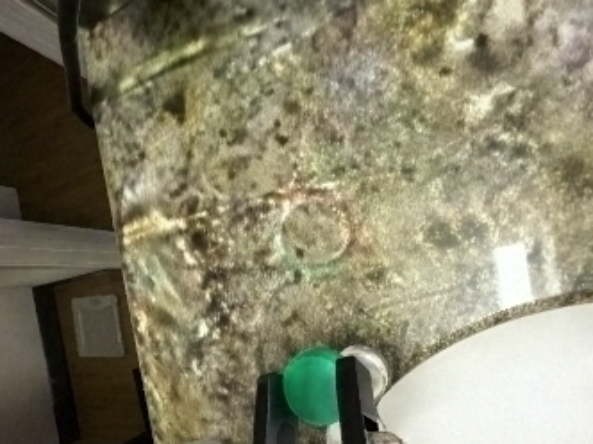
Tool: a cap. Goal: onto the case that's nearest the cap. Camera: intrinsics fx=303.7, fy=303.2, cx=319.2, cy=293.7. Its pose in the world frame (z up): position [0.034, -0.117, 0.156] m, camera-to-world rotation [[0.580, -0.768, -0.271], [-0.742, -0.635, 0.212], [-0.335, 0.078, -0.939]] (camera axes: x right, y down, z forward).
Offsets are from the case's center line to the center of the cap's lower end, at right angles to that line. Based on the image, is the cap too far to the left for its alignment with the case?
Yes
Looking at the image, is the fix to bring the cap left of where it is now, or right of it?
The fix is to bring it right.
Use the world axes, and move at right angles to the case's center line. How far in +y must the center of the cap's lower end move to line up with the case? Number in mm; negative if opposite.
-11
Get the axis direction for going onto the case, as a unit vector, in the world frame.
[0.00, 0.00, -1.00]
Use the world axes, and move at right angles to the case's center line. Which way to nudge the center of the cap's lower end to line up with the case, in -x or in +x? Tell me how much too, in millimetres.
3 mm +x
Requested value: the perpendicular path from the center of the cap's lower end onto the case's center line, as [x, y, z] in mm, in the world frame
[2.6, -11.3, 0.0]
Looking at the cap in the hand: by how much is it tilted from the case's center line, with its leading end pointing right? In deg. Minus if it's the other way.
-2
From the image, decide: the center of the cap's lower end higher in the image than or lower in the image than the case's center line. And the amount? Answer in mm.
5 mm higher
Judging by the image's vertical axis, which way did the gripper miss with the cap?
Up
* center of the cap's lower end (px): x=322, y=382
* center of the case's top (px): x=357, y=379
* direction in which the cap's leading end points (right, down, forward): [0.31, -0.10, 0.95]
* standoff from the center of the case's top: 22 mm
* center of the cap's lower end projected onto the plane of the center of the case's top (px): x=336, y=367
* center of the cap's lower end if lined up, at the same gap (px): x=346, y=397
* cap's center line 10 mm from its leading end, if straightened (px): x=314, y=391
